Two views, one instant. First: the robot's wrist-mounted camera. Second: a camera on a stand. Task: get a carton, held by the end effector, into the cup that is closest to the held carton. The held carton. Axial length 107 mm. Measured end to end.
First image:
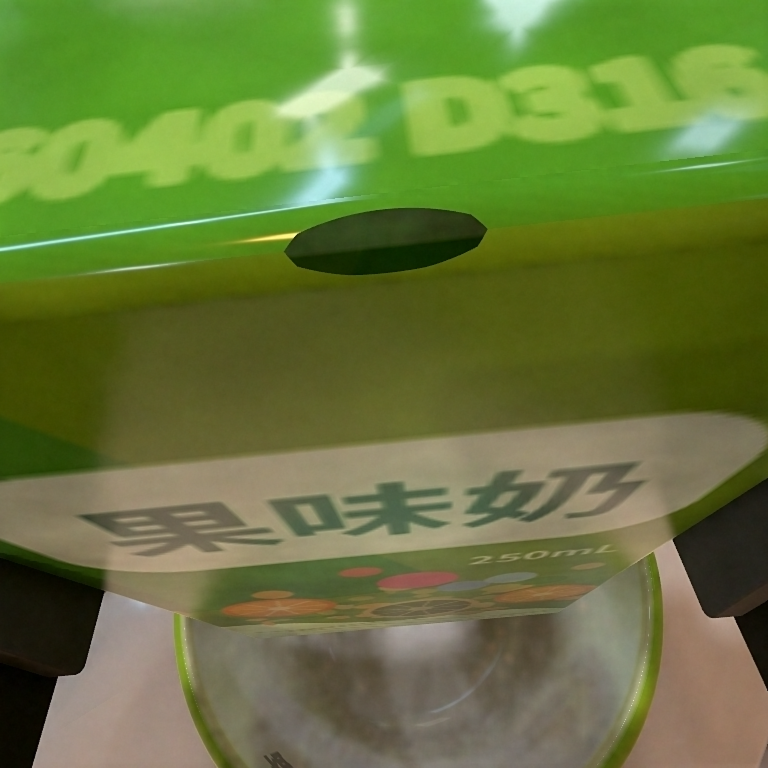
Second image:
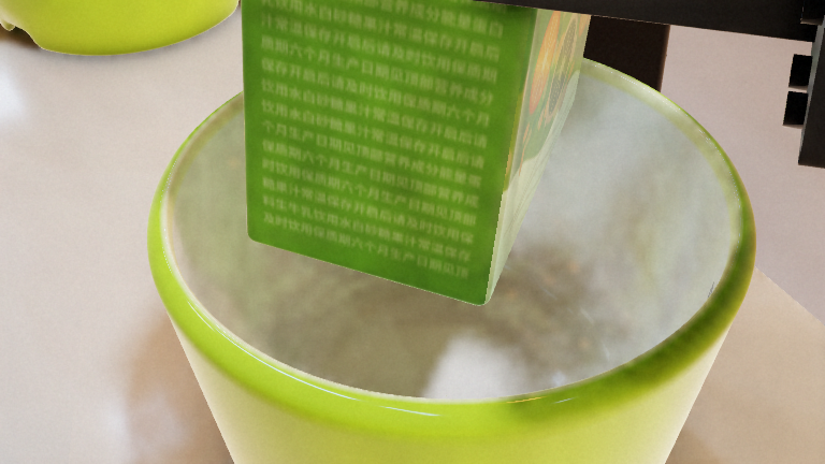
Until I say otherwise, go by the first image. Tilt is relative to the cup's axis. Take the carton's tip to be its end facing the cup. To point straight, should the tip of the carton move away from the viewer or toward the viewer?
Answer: toward
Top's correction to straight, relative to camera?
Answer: 5.0° away from the camera.
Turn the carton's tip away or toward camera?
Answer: toward
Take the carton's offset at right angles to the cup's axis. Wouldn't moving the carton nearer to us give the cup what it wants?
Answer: Yes
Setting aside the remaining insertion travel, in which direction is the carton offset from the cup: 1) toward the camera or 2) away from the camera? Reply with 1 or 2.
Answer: 2
